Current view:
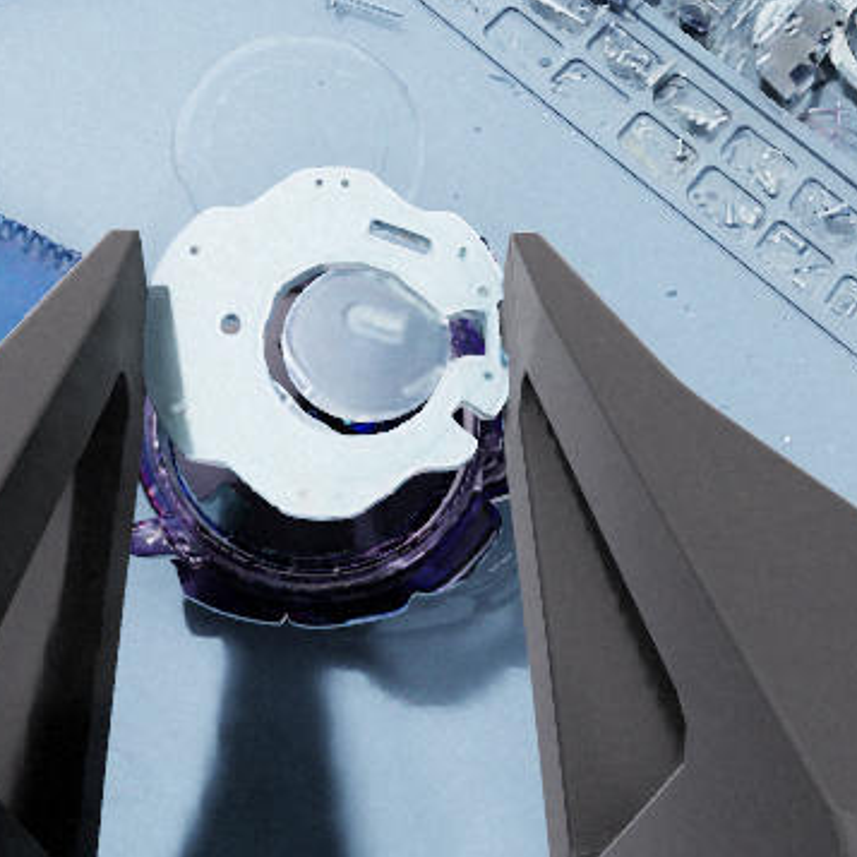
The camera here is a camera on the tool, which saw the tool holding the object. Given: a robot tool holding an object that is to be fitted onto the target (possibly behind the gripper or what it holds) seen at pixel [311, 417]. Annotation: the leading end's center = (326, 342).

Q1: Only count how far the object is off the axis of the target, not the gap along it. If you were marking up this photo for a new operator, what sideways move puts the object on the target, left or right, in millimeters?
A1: Left, 2.3 mm
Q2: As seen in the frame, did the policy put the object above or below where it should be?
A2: Above
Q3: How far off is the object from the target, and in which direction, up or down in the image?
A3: 2.1 mm up
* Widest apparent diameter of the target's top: 284 px
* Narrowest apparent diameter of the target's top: 265 px
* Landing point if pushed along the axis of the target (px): (329, 402)
